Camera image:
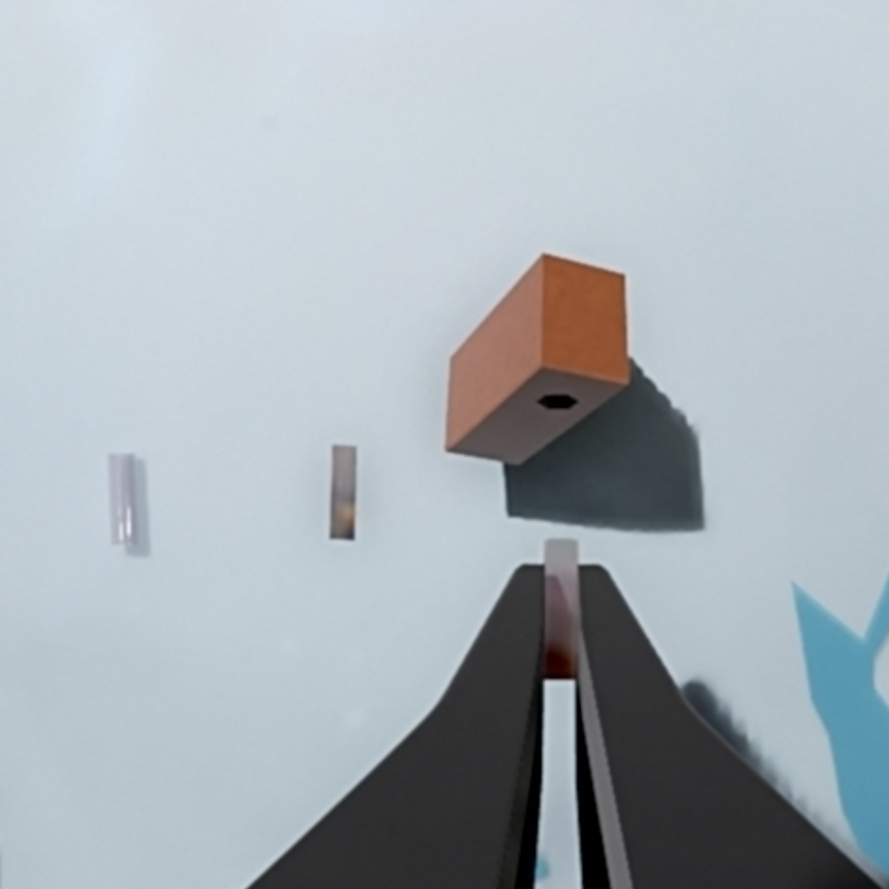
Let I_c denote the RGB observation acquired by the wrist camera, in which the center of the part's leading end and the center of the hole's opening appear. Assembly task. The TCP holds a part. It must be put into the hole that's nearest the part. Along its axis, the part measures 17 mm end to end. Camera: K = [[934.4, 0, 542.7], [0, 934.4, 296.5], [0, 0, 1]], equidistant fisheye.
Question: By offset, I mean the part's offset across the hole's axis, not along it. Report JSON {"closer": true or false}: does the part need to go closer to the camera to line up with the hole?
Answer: {"closer": false}

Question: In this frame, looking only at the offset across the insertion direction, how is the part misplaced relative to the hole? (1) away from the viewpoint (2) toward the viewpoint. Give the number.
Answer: 2

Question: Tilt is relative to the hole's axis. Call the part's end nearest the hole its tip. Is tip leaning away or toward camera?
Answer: toward

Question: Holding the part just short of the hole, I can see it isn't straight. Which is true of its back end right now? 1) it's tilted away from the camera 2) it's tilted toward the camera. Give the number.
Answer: 1
